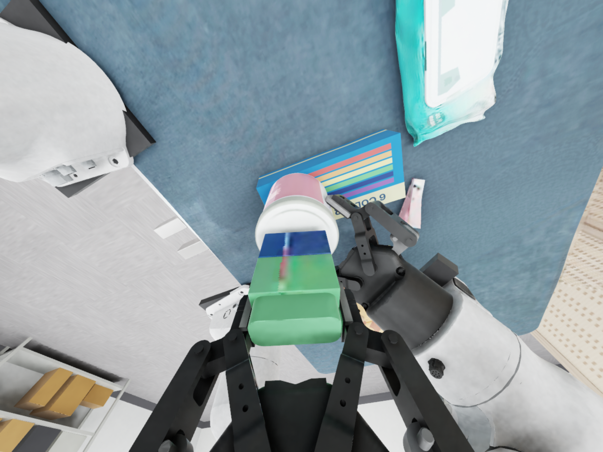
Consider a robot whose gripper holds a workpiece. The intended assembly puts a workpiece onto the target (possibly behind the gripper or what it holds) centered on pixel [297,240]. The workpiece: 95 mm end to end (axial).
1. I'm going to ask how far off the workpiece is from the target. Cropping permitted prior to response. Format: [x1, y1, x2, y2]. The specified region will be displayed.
[150, 190, 400, 440]
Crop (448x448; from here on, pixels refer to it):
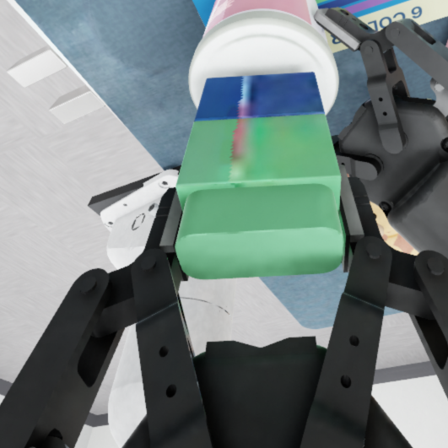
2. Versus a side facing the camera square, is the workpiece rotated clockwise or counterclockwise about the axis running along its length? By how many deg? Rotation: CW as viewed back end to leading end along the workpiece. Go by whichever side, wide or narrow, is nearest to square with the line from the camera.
counterclockwise, 4 deg
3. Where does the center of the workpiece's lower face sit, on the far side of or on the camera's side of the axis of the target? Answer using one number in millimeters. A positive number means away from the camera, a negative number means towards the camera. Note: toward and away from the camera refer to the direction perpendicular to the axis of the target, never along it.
9.1
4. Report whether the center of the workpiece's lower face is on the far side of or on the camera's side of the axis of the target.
far side
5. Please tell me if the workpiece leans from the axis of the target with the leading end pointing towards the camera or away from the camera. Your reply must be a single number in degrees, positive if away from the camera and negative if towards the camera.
3
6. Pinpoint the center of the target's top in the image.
(263, 89)
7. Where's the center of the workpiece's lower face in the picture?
(264, 117)
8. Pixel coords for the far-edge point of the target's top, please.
(262, 143)
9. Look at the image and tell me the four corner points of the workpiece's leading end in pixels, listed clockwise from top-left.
(205, 77), (314, 70), (314, 152), (220, 157)
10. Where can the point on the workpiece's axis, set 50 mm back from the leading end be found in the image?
(263, 183)
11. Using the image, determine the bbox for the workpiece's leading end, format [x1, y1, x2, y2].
[205, 70, 314, 157]
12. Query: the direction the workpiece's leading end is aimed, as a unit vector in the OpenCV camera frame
[-0.02, -0.49, 0.87]
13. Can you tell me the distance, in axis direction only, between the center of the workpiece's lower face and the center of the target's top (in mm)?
15.5 mm
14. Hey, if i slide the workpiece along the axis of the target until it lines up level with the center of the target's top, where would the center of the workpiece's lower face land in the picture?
(264, 101)
